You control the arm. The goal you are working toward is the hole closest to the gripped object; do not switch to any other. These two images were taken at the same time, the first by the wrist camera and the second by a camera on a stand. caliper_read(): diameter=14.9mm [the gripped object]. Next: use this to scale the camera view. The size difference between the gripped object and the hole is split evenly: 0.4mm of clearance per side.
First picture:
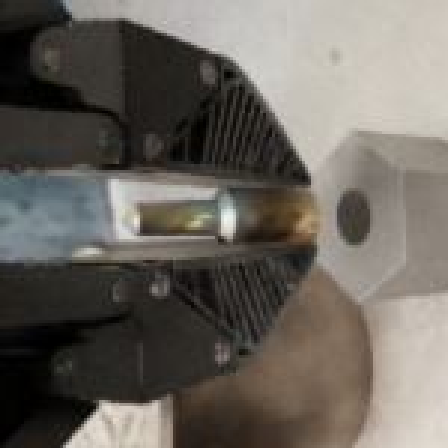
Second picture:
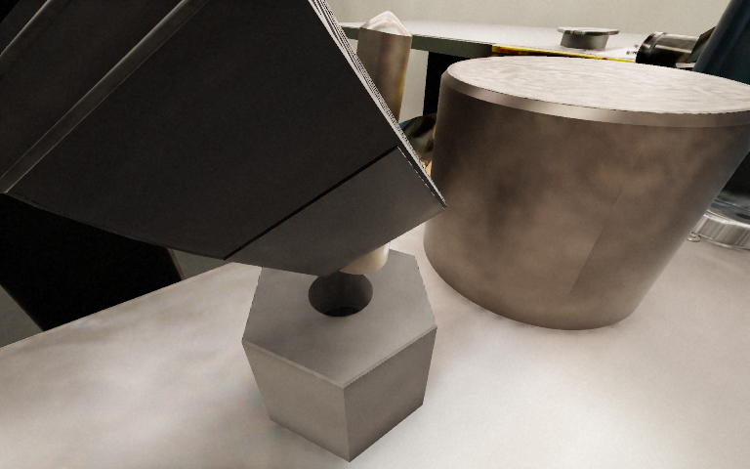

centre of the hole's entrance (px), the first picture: x=353, y=217
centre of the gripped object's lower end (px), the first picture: x=306, y=215
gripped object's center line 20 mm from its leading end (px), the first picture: x=230, y=217
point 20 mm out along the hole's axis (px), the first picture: x=289, y=218
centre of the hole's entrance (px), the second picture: x=340, y=291
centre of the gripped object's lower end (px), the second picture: x=353, y=251
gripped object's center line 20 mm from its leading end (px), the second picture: x=366, y=166
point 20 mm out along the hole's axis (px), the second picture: x=335, y=223
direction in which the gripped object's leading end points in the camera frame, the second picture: [-0.15, 0.82, 0.56]
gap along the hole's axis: 12.7 mm
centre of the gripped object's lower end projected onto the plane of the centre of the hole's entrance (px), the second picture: x=355, y=292
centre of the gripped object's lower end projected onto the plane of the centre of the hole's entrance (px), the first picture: x=346, y=215

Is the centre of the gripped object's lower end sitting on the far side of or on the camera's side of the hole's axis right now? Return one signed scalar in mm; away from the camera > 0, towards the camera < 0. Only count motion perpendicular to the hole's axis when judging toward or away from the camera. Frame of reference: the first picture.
3.5

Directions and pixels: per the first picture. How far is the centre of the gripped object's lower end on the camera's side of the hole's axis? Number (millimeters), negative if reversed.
-3.5

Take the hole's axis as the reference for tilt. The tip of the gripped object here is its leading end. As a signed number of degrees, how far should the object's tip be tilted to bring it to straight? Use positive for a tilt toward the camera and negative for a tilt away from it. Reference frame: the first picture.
-8°

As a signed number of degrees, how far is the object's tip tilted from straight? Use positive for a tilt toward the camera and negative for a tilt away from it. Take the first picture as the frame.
+8°

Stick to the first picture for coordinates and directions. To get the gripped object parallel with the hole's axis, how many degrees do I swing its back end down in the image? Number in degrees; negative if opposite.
-1

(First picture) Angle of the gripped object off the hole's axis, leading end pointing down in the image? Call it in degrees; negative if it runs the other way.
-1
